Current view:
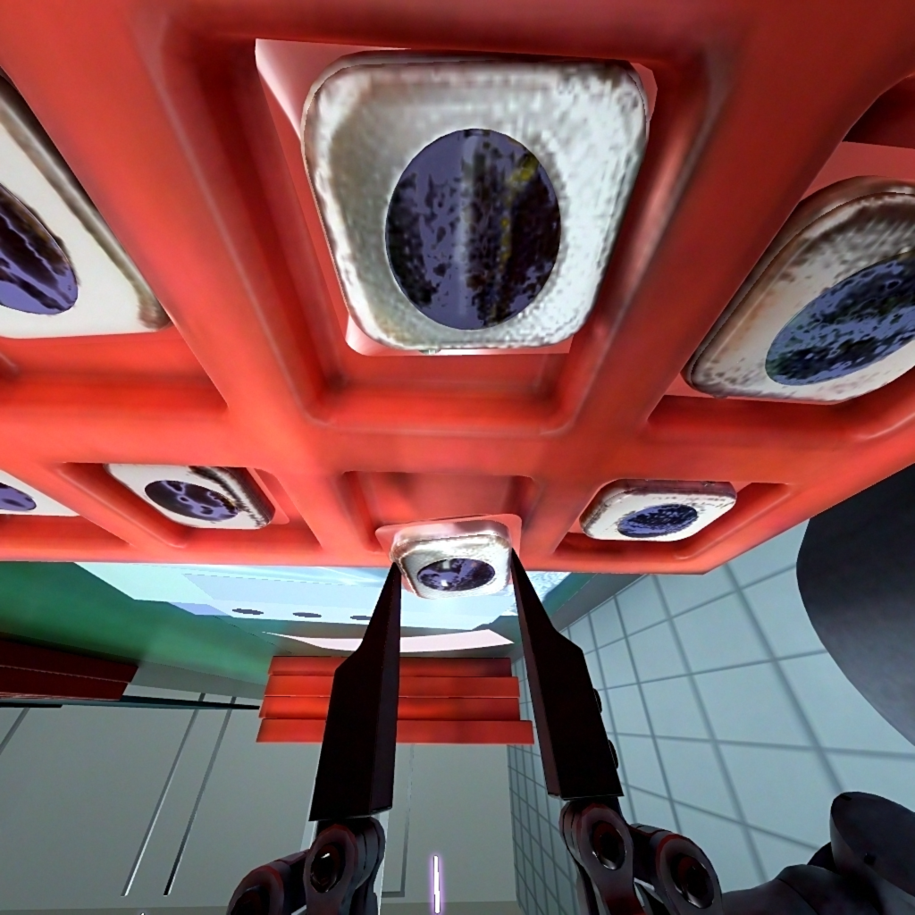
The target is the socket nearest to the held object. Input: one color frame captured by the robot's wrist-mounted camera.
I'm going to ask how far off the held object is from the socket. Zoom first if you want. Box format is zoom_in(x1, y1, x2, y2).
zoom_in(200, 270, 610, 680)
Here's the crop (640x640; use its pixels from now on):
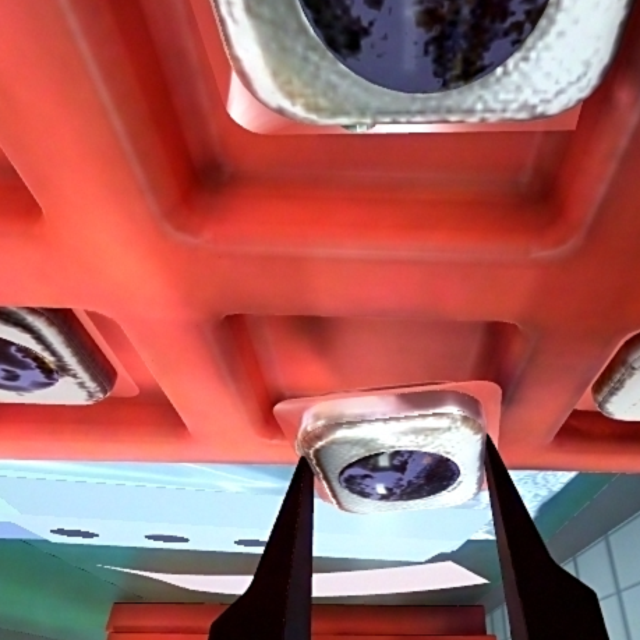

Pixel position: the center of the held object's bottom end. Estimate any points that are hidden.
(397,435)

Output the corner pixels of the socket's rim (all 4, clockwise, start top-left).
(206,313), (536,324), (480,449), (260,443)

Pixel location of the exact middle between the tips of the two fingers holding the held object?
(396,443)

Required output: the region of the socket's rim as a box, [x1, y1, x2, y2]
[206, 313, 536, 449]

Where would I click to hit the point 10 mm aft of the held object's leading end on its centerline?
(399,478)

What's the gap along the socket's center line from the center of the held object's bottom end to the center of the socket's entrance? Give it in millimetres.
5.6 mm

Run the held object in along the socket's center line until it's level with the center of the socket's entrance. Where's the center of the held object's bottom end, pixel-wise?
(397,412)

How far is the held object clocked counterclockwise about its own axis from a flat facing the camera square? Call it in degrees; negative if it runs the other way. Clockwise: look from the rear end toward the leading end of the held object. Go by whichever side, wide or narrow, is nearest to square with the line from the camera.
5

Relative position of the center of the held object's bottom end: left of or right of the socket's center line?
Right

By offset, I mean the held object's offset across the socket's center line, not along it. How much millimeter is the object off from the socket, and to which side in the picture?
5.9 mm to the right

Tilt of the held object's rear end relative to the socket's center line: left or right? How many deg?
3 deg right

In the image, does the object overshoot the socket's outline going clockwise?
No.

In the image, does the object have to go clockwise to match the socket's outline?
Yes.

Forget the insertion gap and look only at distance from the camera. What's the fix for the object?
Move it toward the camera.

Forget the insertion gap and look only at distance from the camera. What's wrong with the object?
Too far from the camera.

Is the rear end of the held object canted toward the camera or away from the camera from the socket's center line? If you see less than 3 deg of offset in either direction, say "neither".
Toward

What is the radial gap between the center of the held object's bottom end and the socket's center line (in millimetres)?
10.5
